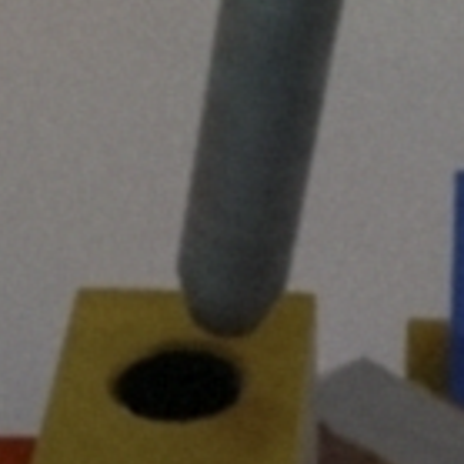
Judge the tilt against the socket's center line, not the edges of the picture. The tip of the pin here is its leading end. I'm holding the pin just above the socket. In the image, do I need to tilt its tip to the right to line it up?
Yes
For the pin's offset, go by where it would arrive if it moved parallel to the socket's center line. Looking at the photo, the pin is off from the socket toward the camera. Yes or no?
No
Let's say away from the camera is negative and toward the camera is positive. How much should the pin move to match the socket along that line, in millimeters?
+2.6 mm
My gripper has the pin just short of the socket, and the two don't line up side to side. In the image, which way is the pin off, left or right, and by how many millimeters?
Right, 3.4 mm
